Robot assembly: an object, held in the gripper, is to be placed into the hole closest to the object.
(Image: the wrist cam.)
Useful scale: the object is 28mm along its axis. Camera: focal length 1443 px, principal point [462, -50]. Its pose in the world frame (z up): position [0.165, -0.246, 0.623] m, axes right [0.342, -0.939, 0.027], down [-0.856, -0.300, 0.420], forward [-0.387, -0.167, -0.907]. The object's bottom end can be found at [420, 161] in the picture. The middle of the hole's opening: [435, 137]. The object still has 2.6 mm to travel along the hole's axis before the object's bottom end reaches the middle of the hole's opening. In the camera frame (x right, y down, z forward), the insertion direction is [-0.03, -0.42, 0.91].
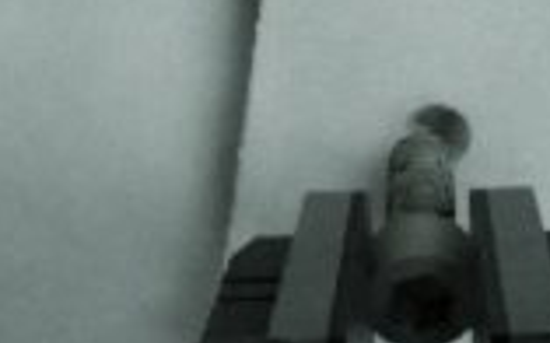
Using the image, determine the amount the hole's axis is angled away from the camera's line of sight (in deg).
32°
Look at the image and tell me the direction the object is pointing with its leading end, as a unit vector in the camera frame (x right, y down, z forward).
[-0.03, -0.40, 0.92]
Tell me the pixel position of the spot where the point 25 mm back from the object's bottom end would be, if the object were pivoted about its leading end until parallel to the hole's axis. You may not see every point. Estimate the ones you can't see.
[421, 291]
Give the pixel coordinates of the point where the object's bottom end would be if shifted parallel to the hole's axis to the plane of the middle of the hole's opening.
[420, 149]
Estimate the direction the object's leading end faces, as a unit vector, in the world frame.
[-0.02, -0.01, -1.00]
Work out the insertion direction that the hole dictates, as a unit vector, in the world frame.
[0.00, 0.00, -1.00]
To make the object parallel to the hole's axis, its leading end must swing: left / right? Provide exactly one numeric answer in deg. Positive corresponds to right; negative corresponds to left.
0
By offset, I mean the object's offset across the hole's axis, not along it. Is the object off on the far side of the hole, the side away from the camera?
Yes
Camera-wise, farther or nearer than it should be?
Farther
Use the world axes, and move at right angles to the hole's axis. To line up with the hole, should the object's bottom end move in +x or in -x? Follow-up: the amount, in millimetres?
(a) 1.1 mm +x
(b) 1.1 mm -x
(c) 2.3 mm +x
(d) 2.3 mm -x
c
